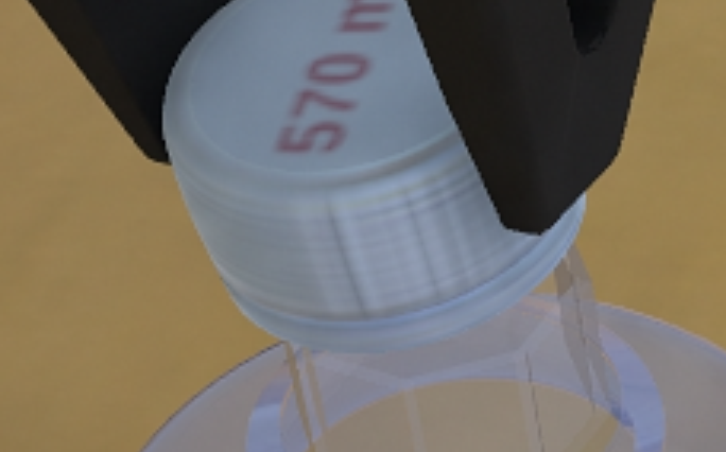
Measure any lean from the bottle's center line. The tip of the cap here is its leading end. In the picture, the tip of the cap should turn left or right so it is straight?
left
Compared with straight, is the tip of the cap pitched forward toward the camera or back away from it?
The tip is pitched back away from the camera.
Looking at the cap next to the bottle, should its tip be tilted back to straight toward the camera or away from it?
Its tip should be tilted back toward the camera.
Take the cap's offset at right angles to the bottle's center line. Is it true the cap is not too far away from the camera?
No
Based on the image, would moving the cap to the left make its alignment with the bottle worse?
Yes
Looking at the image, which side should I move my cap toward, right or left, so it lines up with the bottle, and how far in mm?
Right, 1.3 mm
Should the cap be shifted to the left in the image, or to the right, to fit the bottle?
It should be shifted to the right.
